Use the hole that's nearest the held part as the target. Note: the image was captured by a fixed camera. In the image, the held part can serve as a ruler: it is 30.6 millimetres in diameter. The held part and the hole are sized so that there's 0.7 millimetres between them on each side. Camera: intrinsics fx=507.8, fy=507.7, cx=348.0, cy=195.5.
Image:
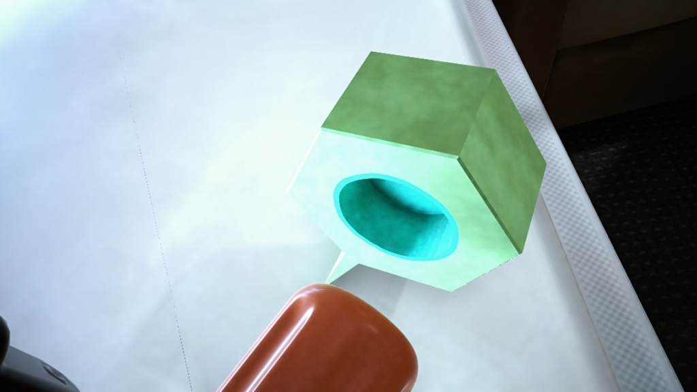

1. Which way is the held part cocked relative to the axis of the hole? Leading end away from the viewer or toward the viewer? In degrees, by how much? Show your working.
Leading end at (366, 320)
10 mm back along its center line: (337, 359)
If it were straight, that would be at (346, 363)
The difference has a component of 1.8 px away from the viewer
At about 1.51 px/mm, that's 1.8 / 1.51 = 1.2 mm
Its back end leans asin(1.2 / 10) = 7° that way, so its leading end points toward the viewer
Answer: toward, 7°
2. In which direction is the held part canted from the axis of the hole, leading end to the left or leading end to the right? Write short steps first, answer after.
Leading end at (366, 320)
10 mm back along its center line: (337, 359)
If it were straight, that would be at (346, 363)
The difference has a component of 9.3 px to the left
At about 5.04 px/mm, that's 9.3 / 5.04 = 1.8 mm
Its back end leans asin(1.8 / 10) = 10° that way, so its leading end points to the right
Answer: right
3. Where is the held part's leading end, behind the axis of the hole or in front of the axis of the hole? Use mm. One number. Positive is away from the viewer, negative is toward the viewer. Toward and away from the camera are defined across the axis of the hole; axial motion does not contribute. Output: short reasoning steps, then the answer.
Leading end at (366, 320), hole at (393, 220)
Gap along the axis ≈ 32.2 mm
Pushed straight in, it lands at (416, 206)
Its miss has a component of 22.9 px toward the viewer
Scale that way ≈ 2.23 px/mm
Offset = 22.9 / 2.23 = 10.3 mm
Answer: -10.3
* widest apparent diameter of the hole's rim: 123 px
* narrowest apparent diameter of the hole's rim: 67 px
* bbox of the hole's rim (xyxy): [338, 177, 452, 257]
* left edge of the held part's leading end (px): (314, 282)
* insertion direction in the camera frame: [0.41, -0.73, 0.55]
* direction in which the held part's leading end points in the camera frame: [0.58, -0.70, 0.41]
